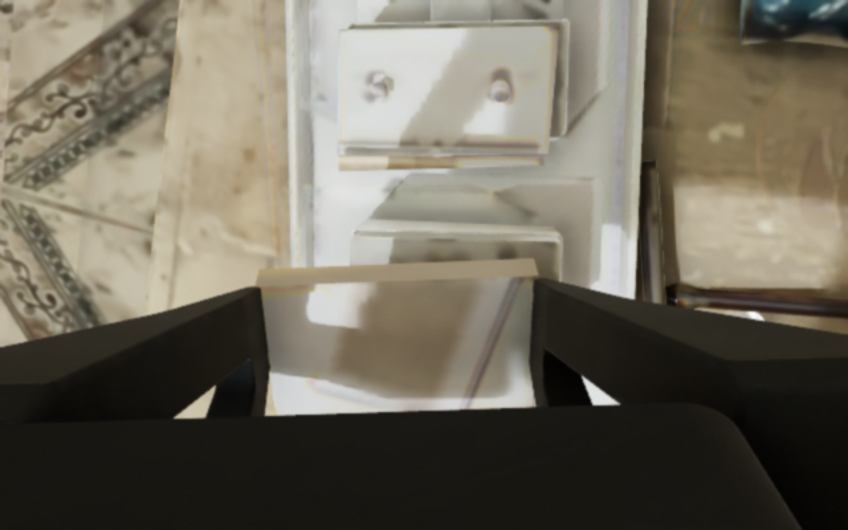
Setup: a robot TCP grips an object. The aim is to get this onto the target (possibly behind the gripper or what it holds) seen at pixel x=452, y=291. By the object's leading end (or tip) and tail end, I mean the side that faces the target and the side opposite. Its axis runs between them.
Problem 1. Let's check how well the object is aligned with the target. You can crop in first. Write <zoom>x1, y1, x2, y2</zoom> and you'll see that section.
<zoom>210, 40, 700, 530</zoom>
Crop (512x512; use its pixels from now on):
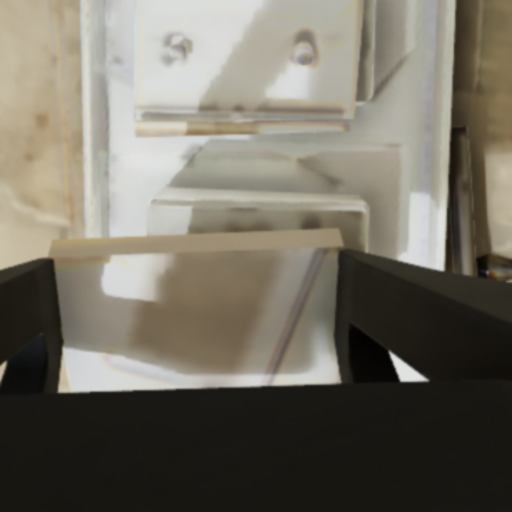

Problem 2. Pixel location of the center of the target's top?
(254, 262)

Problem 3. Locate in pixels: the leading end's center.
(201, 301)

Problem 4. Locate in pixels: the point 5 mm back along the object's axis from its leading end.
(201, 319)

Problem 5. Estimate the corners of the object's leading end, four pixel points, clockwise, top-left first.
(52, 240), (339, 223), (335, 356), (76, 371)

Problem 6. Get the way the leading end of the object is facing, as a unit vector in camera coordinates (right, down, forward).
[-0.03, -0.53, 0.85]

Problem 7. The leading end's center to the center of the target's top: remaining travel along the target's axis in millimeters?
Can't tell exactly when looking along the axis: about 26 to 44 mm. A look from the side would settle it.

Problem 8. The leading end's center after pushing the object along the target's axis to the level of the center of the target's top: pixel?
(232, 263)

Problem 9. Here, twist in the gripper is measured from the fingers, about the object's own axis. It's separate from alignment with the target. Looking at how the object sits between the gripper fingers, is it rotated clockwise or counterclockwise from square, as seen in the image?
Counterclockwise

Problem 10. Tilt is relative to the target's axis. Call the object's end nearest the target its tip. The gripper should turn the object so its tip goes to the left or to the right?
So the tip goes to the right.

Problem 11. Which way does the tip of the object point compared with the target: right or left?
Left

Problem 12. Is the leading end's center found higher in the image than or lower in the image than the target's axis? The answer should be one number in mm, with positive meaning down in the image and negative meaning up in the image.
0.3

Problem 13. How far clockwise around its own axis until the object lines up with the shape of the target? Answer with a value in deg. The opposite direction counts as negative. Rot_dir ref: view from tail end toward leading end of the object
1

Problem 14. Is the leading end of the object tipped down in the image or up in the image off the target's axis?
Up

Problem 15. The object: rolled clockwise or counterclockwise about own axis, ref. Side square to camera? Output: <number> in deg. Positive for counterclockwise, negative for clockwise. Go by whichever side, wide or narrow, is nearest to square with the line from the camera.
3
